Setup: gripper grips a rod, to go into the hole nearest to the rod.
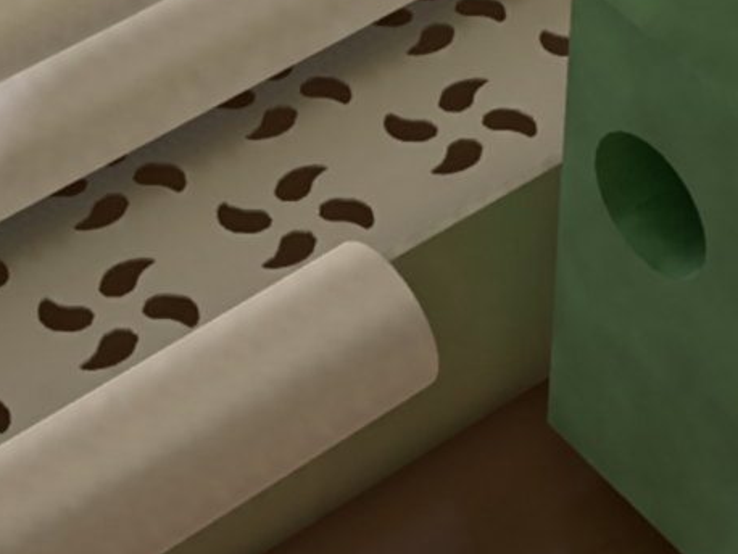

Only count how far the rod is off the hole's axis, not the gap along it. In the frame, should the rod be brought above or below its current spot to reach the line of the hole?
Below
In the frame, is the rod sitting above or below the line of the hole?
Above
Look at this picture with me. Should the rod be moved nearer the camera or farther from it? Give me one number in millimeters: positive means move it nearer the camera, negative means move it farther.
+2.9 mm
